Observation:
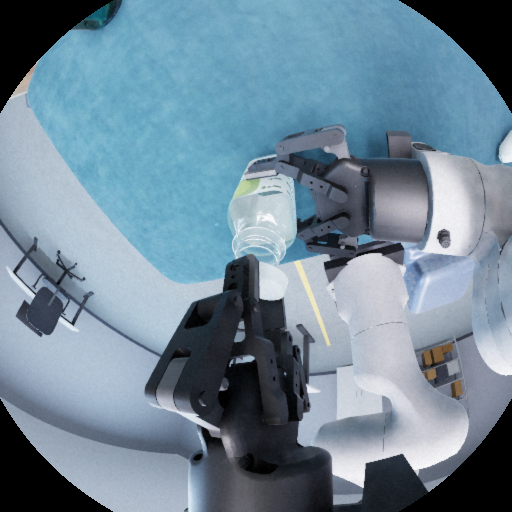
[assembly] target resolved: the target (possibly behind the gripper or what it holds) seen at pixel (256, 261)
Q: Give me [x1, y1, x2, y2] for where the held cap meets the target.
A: [220, 200, 320, 300]
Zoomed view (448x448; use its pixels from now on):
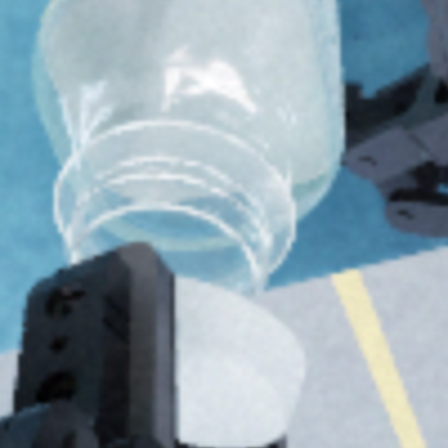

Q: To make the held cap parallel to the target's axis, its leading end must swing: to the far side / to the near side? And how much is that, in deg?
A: Far side, 10°

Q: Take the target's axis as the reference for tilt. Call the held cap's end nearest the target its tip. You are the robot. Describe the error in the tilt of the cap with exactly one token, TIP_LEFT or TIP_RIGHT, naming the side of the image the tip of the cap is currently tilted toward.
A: TIP_RIGHT

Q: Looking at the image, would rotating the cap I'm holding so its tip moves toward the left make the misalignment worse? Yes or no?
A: No

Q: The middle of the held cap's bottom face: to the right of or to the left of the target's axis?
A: Right

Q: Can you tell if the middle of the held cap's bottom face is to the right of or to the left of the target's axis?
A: Right

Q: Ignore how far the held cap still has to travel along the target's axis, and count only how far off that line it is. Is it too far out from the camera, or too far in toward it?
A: Too far out from the camera, 9 mm.

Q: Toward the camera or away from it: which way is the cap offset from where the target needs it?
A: Away

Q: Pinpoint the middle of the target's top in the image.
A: x=164, y=274

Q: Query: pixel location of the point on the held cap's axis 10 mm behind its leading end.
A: x=179, y=390

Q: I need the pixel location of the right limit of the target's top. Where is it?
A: x=259, y=288

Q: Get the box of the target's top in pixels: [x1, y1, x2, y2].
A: [71, 204, 259, 335]

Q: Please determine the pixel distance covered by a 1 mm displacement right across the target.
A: 5.9

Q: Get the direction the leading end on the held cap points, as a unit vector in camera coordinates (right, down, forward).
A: [0.32, -0.78, 0.54]

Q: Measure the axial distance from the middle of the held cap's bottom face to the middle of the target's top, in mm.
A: 6 mm

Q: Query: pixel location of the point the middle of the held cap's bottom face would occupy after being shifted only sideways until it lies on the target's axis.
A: x=160, y=299

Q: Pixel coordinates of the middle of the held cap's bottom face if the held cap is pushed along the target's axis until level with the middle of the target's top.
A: x=200, y=316
